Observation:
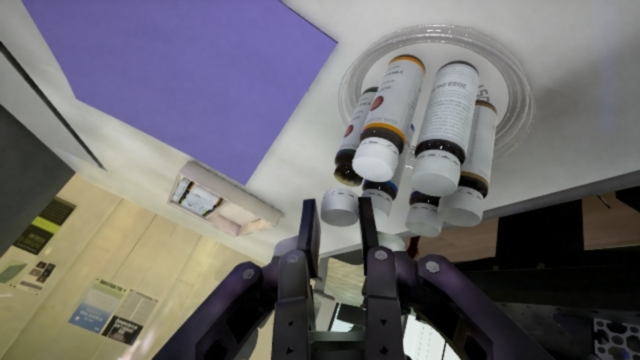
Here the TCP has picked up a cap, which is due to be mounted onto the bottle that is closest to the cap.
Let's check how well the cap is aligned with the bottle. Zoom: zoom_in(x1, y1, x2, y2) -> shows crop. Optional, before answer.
zoom_in(300, 140, 400, 240)
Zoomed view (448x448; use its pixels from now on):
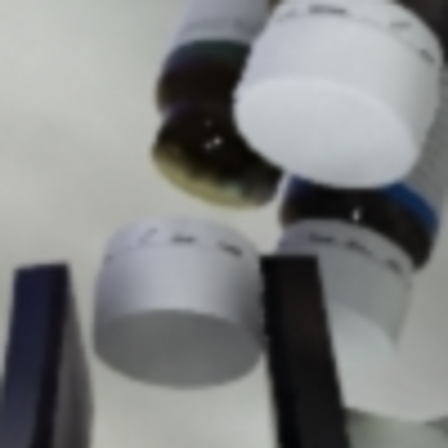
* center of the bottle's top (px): [213, 172]
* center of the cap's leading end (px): [182, 259]
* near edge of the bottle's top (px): [225, 141]
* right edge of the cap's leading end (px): [260, 271]
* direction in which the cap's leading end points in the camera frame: [0.10, -0.82, 0.57]
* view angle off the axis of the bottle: 61.6°
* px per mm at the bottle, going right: 7.3
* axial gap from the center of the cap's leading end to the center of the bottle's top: 15.4 mm
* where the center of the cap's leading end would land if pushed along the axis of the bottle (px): [219, 162]
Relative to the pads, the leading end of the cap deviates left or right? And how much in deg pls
right, 5.2°
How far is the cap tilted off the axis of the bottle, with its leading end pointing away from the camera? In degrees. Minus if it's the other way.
8.3
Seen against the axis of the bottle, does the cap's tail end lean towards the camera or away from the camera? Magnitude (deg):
towards, 8.3°
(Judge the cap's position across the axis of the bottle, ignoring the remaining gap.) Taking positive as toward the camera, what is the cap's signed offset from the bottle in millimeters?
+3.3 mm
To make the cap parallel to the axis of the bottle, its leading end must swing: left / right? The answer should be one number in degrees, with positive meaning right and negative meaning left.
14.4
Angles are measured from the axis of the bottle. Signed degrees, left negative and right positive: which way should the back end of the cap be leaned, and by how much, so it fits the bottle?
-14.4°
